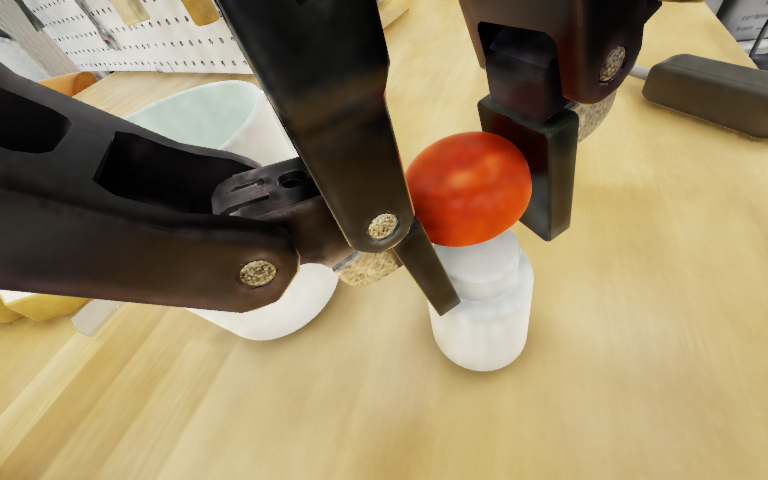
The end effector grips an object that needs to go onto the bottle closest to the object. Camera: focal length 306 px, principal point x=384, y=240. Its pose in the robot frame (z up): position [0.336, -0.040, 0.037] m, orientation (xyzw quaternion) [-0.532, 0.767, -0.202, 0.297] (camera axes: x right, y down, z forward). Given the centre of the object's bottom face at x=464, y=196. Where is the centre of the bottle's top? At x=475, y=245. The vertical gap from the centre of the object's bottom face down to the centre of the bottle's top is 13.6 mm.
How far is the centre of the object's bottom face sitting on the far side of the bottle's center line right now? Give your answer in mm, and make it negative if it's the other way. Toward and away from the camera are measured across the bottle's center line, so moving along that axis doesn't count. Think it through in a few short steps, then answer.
Leading end at x=464, y=196, bottle at x=475, y=245
Gap along the axis ≈ 13.6 mm
Pushed straight on, it lands at x=466, y=232
Its miss has a component of 13.5 px further from the camera
Scale that way ≈ 2.88 px/mm
Offset = 13.5 / 2.88 = 4.7 mm
Answer: +4.7

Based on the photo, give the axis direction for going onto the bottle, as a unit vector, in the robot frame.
[0.00, 0.00, -1.00]

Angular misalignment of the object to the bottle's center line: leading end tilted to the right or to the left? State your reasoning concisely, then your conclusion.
Leading end at x=464, y=196
10 mm back along its center line: x=454, y=166
If it were straight, that would be at x=461, y=163
The difference has a component of 7.2 px to the left
At about 4.72 px/mm, that's 7.2 / 4.72 = 1.5 mm
Its upper end leans asin(1.5 / 10) = 9° that way, so its leading end points to the right
Answer: Right

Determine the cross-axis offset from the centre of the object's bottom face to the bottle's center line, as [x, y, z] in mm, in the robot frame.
[-5.1, -0.1, 0.0]

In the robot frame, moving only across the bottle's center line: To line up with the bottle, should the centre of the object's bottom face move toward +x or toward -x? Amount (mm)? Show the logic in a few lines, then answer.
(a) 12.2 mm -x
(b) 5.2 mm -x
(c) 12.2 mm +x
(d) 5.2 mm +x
Move to the right ≈ 2.1 mm, along [-0.40, -0.92, 0.00]
Move further from the camera ≈ -4.7 mm, along [0.92, -0.40, 0.00]
x: 2.1 × -0.4 + -4.7 × 0.92 = -5.2 mm
Answer: b

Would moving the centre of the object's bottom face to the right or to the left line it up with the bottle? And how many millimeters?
Right, 2.1 mm

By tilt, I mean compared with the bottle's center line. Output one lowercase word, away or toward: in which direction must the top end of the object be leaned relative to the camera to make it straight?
away

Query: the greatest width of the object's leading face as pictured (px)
129 px

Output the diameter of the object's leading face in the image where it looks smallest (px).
90 px

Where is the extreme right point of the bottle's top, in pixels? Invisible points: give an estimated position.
x=520, y=244

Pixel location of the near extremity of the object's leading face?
x=466, y=247

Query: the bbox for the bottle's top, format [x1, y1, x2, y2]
[433, 215, 520, 281]

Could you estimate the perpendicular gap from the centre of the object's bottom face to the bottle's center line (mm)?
5.1 mm
